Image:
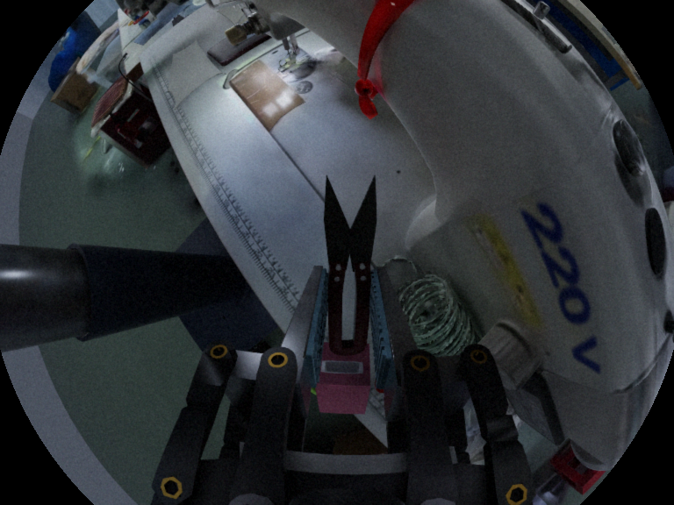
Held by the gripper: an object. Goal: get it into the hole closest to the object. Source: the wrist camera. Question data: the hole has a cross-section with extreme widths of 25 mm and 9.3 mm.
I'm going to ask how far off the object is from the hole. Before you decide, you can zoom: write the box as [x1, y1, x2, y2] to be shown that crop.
[240, 270, 420, 450]
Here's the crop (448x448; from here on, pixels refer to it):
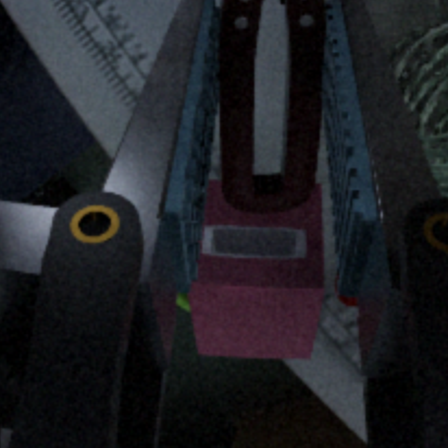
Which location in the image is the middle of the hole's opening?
(254, 242)
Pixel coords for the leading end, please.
(266, 203)
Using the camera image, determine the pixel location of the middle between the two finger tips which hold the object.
(272, 44)
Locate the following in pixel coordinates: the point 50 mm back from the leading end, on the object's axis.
(271, 51)
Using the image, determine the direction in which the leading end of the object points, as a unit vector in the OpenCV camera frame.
[0.00, 0.91, 0.42]
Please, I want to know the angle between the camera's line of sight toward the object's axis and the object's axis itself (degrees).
41.5 degrees
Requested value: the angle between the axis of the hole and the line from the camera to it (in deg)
33.3 degrees
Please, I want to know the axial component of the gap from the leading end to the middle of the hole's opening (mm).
20 mm
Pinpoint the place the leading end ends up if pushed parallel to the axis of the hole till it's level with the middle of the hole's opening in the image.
(265, 242)
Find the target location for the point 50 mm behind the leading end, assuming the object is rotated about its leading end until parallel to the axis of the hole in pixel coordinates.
(270, 62)
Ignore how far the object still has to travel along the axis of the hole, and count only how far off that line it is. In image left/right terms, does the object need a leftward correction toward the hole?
Yes
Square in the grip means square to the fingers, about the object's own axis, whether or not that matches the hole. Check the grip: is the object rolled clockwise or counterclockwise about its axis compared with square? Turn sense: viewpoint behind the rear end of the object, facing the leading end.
Counterclockwise
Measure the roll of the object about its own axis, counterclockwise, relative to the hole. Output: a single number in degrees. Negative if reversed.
6.9
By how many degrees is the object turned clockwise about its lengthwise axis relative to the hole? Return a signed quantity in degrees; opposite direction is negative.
-6.9
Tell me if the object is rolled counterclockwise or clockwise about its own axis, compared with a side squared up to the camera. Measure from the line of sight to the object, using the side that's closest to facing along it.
Counterclockwise
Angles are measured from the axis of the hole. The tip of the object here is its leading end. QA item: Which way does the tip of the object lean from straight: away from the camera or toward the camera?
The tip leans 4.5° toward the camera.
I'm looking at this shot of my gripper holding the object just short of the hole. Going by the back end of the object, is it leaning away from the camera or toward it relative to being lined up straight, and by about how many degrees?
Away from the camera, 4.5°
